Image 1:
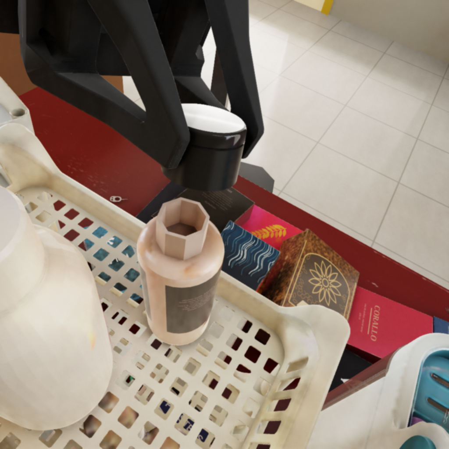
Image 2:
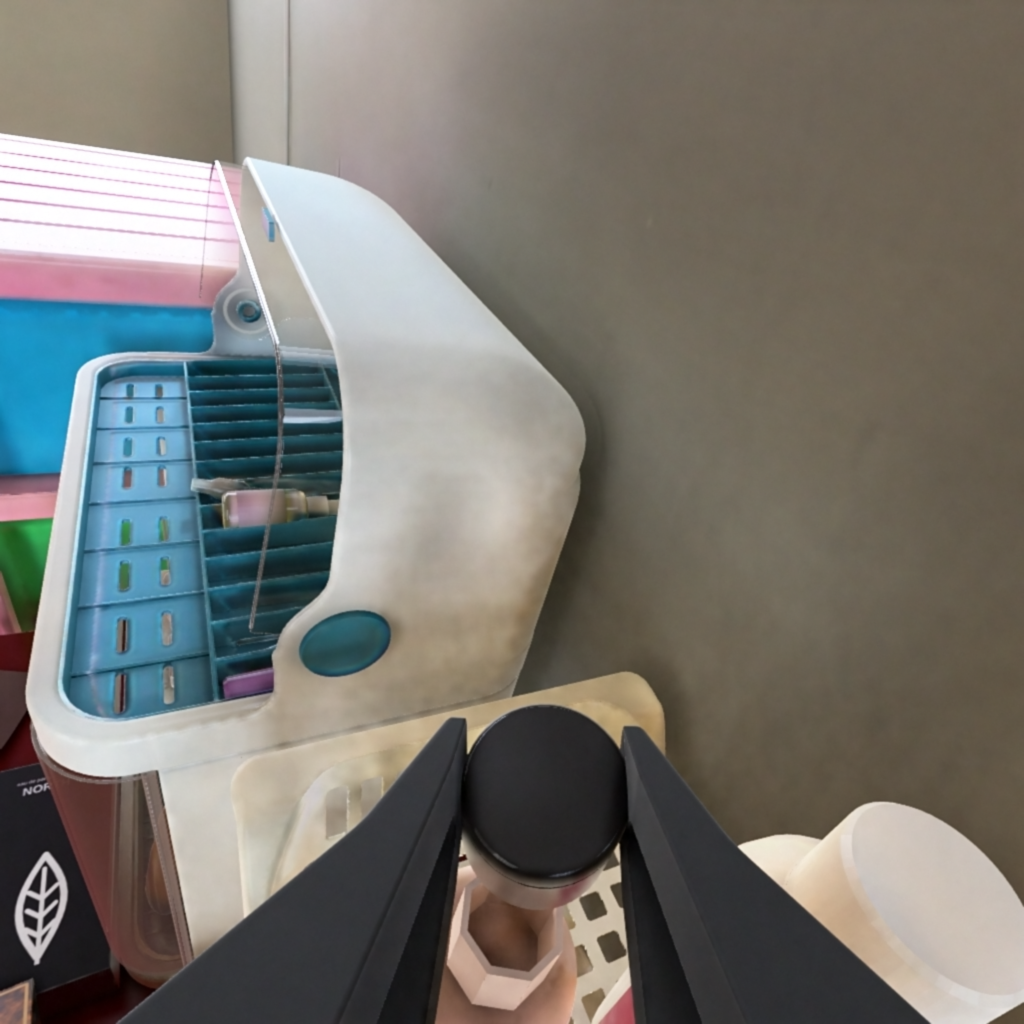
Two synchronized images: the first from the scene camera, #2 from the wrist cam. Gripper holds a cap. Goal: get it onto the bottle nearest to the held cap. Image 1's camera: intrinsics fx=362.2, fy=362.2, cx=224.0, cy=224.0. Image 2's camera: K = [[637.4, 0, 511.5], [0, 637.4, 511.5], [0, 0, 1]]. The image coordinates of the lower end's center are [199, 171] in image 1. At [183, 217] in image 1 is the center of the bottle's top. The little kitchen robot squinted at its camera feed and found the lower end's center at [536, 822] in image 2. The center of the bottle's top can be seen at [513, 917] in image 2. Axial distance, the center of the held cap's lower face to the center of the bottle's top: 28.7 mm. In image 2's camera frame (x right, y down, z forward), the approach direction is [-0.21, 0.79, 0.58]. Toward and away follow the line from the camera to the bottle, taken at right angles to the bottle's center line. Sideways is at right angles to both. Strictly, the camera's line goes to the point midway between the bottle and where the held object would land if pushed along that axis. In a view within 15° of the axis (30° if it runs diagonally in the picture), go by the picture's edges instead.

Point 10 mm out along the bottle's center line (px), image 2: [524, 894]
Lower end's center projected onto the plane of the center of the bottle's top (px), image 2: [503, 895]
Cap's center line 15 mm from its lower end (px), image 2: [539, 793]
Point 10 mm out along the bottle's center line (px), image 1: [184, 201]
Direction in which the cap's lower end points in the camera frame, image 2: [0.01, 0.66, 0.75]
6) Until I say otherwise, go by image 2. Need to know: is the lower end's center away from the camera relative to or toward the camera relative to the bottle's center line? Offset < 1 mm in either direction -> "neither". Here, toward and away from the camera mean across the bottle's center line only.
Away
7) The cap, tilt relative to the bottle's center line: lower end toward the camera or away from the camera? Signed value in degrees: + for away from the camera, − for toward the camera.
17
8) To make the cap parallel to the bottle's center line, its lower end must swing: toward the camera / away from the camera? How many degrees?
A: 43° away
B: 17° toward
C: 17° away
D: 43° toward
B
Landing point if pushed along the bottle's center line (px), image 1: [192, 222]
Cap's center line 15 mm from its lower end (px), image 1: [206, 129]
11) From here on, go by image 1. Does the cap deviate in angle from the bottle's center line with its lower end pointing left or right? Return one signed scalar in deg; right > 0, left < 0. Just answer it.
-2
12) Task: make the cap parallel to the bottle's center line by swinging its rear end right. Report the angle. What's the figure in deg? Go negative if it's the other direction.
-2
